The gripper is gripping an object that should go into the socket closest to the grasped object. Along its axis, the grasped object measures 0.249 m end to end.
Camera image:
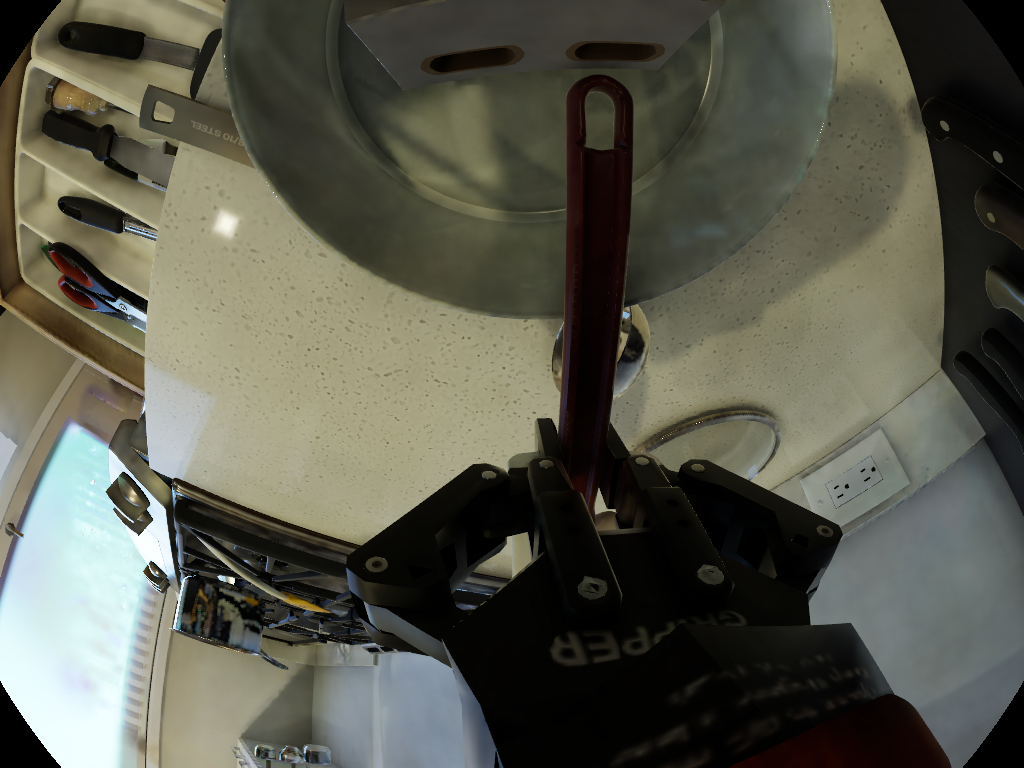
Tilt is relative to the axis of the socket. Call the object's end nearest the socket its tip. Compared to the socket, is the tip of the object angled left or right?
Right.

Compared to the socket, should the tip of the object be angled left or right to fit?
Left.

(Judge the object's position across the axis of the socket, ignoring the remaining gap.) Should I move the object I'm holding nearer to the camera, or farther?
I should move it nearer.

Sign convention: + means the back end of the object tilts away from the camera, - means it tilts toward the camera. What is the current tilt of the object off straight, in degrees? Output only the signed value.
+3
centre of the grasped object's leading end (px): [599, 75]
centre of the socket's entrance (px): [615, 51]
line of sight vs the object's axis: 72°
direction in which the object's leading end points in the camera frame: [0.00, -0.90, -0.43]
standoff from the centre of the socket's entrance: 3.0 mm
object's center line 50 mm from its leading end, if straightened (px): [619, 233]
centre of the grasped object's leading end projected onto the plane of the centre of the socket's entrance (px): [598, 66]
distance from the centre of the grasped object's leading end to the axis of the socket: 11.9 mm
